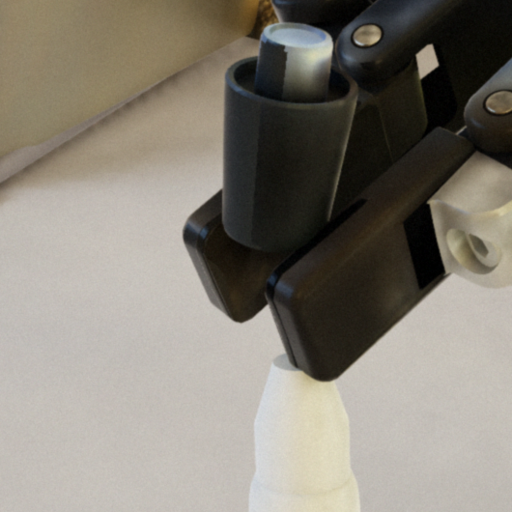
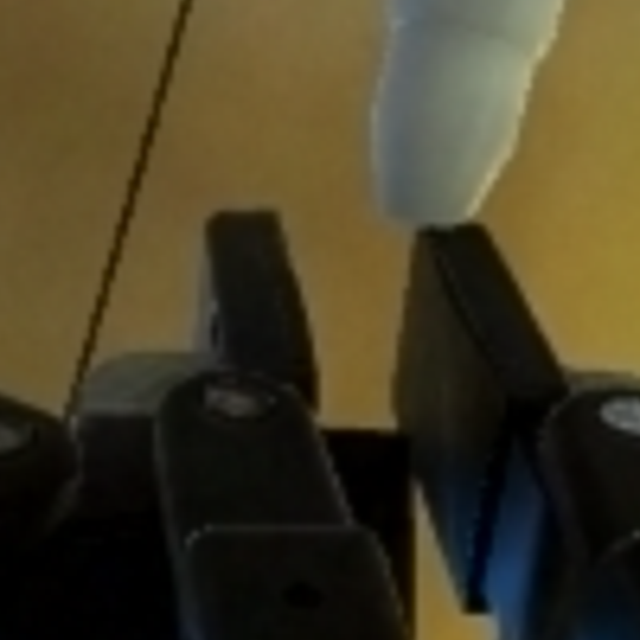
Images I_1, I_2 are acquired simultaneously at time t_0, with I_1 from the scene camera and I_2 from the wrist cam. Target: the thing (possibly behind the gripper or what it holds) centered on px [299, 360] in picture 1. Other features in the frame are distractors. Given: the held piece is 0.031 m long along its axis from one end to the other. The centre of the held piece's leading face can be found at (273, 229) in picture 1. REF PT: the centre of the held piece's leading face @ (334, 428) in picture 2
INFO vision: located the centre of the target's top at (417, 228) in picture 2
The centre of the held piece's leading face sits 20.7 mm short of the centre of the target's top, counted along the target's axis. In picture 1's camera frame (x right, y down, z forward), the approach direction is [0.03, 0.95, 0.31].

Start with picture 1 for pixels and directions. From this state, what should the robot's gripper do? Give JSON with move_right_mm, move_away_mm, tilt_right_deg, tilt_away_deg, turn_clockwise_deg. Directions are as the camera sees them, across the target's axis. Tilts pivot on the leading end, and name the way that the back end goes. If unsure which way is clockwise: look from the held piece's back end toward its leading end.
{"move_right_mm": 3.1, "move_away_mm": -0.5, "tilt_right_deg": -8, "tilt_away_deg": 9, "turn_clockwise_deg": 0}
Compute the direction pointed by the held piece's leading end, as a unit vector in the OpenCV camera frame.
[-0.12, 0.88, 0.45]
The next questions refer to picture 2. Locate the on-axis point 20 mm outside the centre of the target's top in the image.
(363, 428)
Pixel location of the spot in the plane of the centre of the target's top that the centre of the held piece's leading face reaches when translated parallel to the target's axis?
(390, 223)
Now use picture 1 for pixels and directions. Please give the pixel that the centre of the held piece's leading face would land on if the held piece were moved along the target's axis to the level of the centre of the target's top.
(279, 360)
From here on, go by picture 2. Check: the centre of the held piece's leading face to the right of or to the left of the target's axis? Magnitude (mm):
Left, 2.7 mm
